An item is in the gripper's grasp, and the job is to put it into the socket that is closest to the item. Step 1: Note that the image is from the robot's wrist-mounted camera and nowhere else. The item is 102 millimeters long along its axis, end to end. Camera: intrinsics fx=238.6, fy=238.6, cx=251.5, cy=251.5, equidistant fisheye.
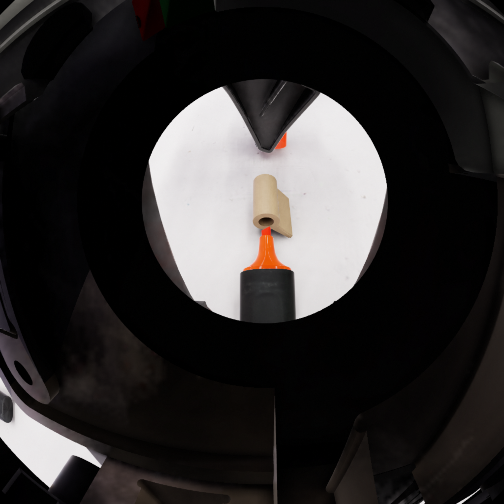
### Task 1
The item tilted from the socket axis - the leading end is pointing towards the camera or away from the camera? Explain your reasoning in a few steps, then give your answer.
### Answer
Leading end at (266, 227)
50 mm back along its center line: (268, 317)
If it were straight, that would be at (268, 315)
The difference has a component of 2.6 px away from the camera
At about 0.54 px/mm, that's 2.6 / 0.54 = 4.8 mm
Its tail end leans asin(4.8 / 50) = 6° that way, so its leading end points towards the camera
Answer: Towards
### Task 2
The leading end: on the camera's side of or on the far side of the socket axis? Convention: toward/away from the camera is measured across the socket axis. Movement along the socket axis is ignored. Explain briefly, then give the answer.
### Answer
Leading end at (266, 227), socket at (266, 221)
Gap along the axis ≈ 9.0 mm
Pushed straight in, it lands at (266, 215)
Its miss has a component of 6.7 px towards the camera
Scale that way ≈ 1.05 px/mm
Offset = 6.7 / 1.05 = 6.4 mm
Answer: Camera's side
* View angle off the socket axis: 52°
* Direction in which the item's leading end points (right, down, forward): [0.01, -0.91, 0.42]
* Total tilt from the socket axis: 6°
